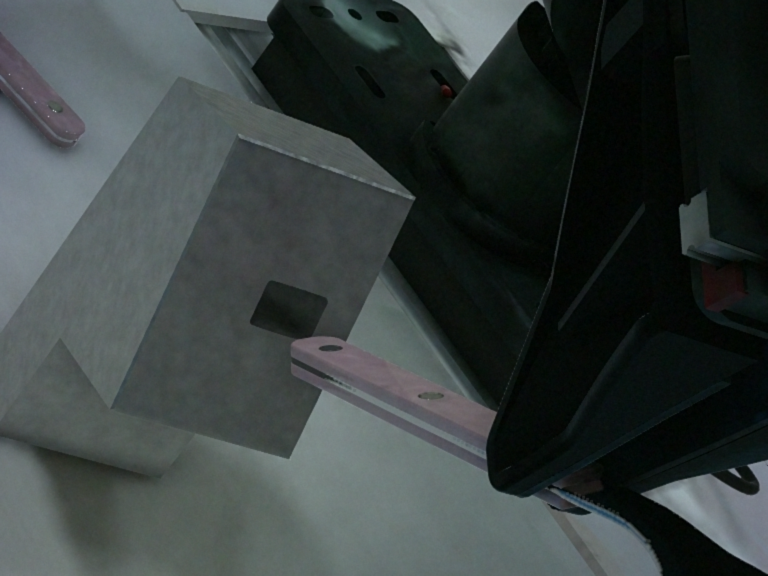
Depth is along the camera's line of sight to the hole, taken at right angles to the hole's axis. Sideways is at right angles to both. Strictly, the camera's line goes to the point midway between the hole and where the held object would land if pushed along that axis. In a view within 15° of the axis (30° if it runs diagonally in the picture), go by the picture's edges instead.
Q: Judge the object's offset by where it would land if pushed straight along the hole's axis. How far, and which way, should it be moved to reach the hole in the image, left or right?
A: 3.3 mm right
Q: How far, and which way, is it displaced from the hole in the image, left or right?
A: 3.3 mm left
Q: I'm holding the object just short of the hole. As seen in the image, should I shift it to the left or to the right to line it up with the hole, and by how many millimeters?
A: To the right, 3.3 mm
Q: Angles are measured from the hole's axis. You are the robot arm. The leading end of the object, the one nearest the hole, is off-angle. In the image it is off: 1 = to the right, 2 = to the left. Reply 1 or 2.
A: 2
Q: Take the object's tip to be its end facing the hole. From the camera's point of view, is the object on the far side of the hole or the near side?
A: The far side
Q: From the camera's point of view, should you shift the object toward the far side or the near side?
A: The near side
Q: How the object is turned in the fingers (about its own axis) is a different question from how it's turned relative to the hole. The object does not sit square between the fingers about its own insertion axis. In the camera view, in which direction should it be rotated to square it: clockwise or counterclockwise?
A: Clockwise
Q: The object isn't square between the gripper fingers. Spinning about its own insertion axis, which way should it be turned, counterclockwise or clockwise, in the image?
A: clockwise
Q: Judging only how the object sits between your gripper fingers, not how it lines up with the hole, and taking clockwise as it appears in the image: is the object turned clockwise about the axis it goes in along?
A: No
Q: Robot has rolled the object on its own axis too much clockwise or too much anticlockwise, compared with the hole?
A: anticlockwise
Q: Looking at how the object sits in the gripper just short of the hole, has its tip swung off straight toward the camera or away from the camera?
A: Its tip has swung 5° away from the camera.
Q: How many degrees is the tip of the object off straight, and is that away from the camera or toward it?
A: 5°, away from the camera
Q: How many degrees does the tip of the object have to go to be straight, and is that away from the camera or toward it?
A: 5°, toward the camera
